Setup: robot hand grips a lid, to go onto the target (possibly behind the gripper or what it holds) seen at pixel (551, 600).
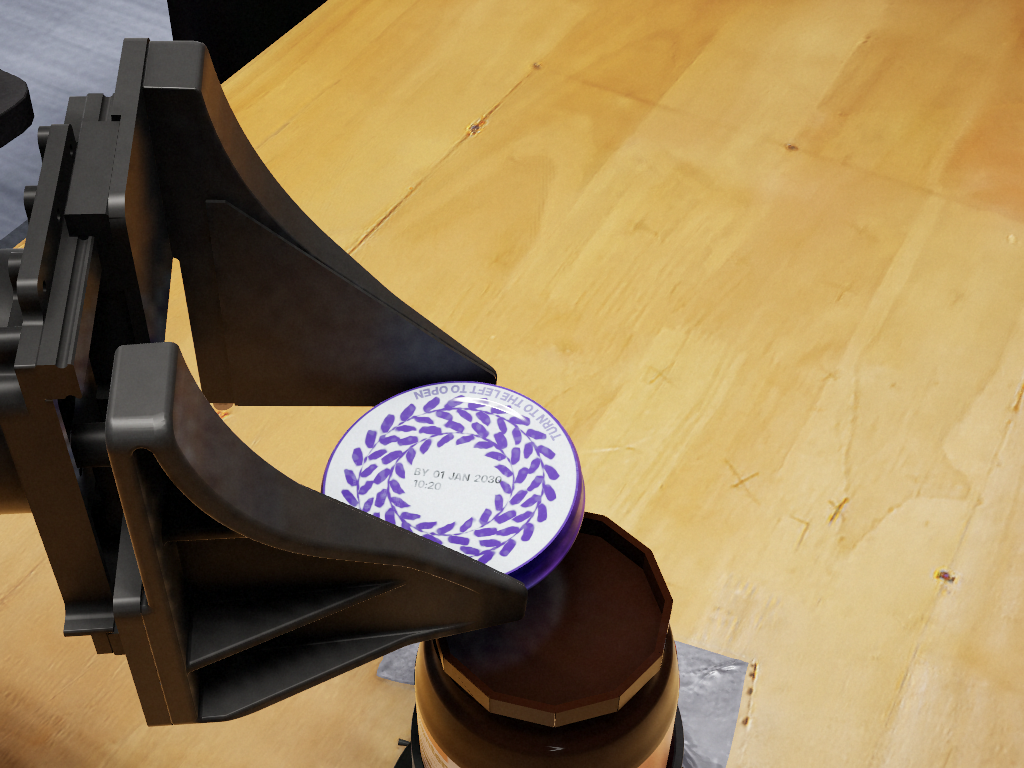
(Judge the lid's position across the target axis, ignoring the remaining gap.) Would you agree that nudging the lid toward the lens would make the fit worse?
No
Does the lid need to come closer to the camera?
Yes.
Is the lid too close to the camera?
No.
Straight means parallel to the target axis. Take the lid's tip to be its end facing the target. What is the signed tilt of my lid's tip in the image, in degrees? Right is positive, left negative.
3.8°
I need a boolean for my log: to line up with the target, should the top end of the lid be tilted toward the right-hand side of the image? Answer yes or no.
yes
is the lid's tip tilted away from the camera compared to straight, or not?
yes
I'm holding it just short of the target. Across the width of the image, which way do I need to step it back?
To the right.
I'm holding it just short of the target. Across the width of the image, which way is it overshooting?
To the left.
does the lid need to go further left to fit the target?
no
